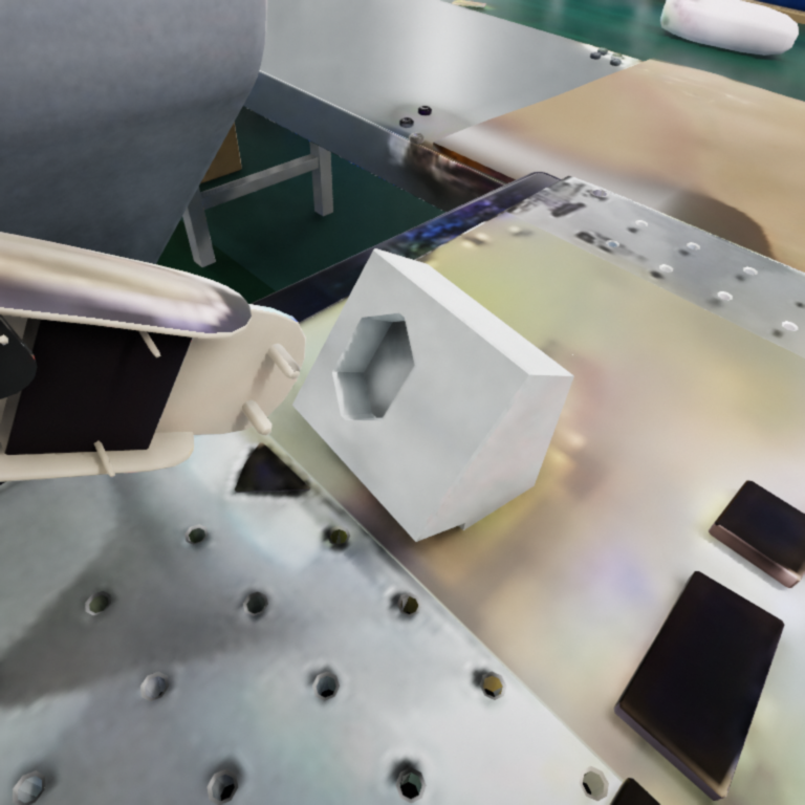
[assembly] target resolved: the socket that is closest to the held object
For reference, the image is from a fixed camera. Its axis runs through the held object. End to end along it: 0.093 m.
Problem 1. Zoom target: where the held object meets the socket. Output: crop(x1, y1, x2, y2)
crop(0, 80, 490, 570)
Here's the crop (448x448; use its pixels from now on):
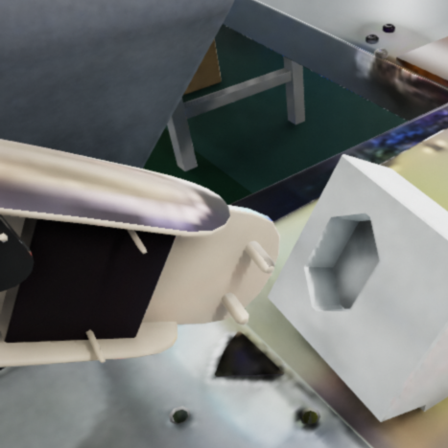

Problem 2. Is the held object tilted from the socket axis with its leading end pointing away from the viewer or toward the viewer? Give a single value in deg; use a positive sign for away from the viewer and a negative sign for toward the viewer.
-5

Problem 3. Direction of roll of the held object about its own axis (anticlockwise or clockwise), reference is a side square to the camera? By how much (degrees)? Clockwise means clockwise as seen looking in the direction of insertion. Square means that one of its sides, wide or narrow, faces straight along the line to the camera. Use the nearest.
34° clockwise

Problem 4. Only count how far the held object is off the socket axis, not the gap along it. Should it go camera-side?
Yes.

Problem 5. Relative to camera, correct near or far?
Near

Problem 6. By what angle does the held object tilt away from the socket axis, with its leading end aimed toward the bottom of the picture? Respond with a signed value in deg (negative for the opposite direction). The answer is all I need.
2

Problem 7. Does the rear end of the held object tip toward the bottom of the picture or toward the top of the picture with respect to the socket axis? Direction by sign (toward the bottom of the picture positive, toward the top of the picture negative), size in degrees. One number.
-2
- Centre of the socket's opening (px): (339, 263)
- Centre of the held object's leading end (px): (269, 272)
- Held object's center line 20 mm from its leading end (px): (187, 266)
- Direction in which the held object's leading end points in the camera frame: [0.66, 0.02, 0.75]
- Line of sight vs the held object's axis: 52°
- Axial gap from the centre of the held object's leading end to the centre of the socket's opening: 20.4 mm
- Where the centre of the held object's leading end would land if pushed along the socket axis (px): (329, 272)
